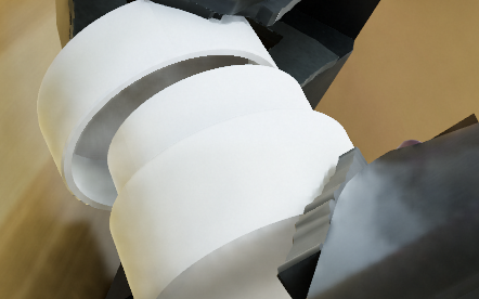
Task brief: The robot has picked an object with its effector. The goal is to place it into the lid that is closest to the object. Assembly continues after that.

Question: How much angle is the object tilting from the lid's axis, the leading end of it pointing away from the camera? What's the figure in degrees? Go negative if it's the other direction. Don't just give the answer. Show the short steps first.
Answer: Leading end at (208, 136)
20 mm back along its center line: (261, 257)
If it were straight, that would be at (273, 251)
The difference has a component of 0.6 px away from the camera
At about 3.08 px/mm, that's 0.6 / 3.08 = 0.2 mm
Its tail end leans asin(0.2 / 20) = 1° that way, so its leading end points toward the camera
=> -1
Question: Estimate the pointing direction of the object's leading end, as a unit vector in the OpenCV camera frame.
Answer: [-0.37, -0.82, 0.43]
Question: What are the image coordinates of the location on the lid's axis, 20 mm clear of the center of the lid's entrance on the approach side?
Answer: (241, 252)
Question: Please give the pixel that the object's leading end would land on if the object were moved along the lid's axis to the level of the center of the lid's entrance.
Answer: (203, 126)
